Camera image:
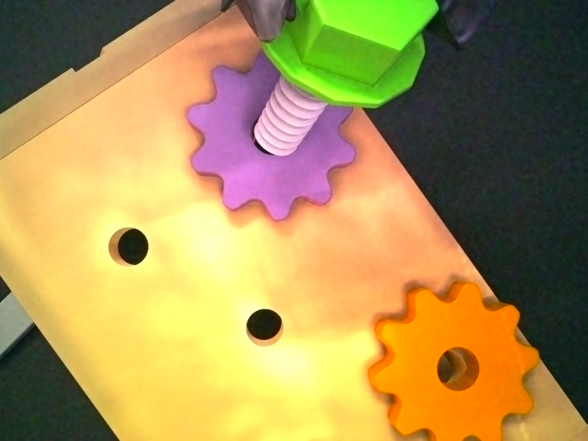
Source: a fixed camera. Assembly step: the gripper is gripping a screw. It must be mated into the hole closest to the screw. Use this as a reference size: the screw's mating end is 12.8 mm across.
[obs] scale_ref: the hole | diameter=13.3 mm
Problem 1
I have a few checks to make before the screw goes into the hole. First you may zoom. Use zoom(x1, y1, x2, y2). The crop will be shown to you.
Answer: zoom(160, 40, 400, 280)
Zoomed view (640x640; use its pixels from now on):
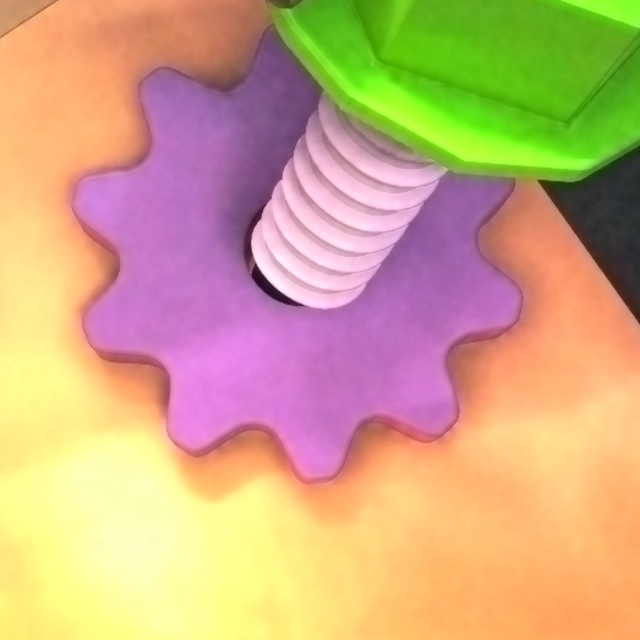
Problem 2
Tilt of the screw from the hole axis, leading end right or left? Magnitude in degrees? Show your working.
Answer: Leading end at (299, 260)
30 mm back along its center line: (396, 95)
If it were straight, that would be at (313, 184)
The difference has a component of 84.9 px right
At about 12.15 px/mm, that's 84.9 / 12.15 = 7.0 mm
Its tail end leans asin(7.0 / 30) = 13° that way, so its leading end points left
Answer: left, 13°
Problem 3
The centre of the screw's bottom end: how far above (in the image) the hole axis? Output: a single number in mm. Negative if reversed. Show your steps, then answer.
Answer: Leading end at (299, 260), hole at (302, 249)
Gap along the axis ≈ 18.8 mm
Pushed straight in, it lands at (293, 294)
Its miss has a component of 45.0 px down in the image
Scale that way ≈ 8.51 px/mm
Offset = 45.0 / 8.51 = 5.3 mm
Answer: -5.3
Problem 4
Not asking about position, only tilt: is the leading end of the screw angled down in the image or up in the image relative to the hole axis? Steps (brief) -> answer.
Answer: Leading end at (299, 260)
30 mm back along its center line: (396, 95)
If it were straight, that would be at (313, 184)
The difference has a component of 97.9 px up in the image
At about 12.04 px/mm, that's 97.9 / 12.04 = 8.1 mm
Its tail end leans asin(8.1 / 30) = 16° that way, so its leading end points down in the image
Answer: down
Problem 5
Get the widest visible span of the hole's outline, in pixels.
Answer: 115 px
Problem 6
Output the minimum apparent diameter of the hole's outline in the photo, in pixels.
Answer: 111 px
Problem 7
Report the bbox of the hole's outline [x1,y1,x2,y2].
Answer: [244, 192, 358, 306]
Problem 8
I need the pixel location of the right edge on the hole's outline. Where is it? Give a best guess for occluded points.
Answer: (359, 250)
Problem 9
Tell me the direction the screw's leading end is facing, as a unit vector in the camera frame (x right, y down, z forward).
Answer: [-0.31, 0.31, 0.90]
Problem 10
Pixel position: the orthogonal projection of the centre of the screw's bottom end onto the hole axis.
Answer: (309, 210)
